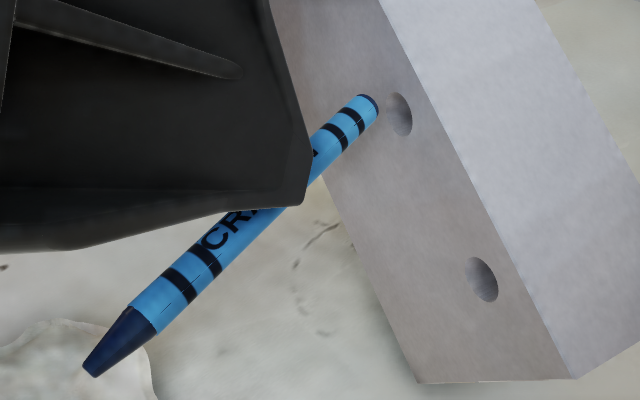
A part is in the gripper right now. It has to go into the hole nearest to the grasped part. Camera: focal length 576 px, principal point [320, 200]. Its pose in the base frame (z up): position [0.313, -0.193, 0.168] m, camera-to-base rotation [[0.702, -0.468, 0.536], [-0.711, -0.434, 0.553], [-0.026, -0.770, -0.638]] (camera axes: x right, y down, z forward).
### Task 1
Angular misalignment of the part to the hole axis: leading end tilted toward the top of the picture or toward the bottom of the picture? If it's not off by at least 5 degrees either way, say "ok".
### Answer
Up
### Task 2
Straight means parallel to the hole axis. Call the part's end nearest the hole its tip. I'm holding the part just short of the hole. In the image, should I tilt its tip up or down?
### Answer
Down
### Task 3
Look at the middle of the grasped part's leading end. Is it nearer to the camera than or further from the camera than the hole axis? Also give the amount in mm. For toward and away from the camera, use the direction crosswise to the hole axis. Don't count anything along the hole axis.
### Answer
2.8 mm further
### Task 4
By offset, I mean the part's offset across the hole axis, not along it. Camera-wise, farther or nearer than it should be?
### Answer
Farther
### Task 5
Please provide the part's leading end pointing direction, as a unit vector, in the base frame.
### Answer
[0.98, 0.13, 0.13]
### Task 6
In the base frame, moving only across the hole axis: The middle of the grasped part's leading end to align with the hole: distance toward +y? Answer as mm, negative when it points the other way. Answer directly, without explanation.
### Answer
-4.7
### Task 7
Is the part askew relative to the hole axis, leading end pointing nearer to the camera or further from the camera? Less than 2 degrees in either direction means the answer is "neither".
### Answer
Further
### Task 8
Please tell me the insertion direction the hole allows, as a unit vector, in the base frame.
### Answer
[0.96, -0.28, 0.00]
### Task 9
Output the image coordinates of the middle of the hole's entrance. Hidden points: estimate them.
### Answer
[398, 114]
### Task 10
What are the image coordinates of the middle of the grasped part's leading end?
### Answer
[367, 105]
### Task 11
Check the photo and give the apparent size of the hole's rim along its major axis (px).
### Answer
47
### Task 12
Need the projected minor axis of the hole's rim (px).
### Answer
24
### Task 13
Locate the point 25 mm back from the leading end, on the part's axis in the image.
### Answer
[305, 164]
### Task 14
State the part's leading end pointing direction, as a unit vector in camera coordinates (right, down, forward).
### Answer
[0.60, -0.61, 0.51]
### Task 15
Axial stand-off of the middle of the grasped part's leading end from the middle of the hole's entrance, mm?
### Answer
6.2 mm
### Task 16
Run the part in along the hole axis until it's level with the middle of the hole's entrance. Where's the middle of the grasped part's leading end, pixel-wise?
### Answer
[387, 99]
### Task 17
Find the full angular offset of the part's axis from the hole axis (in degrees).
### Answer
25
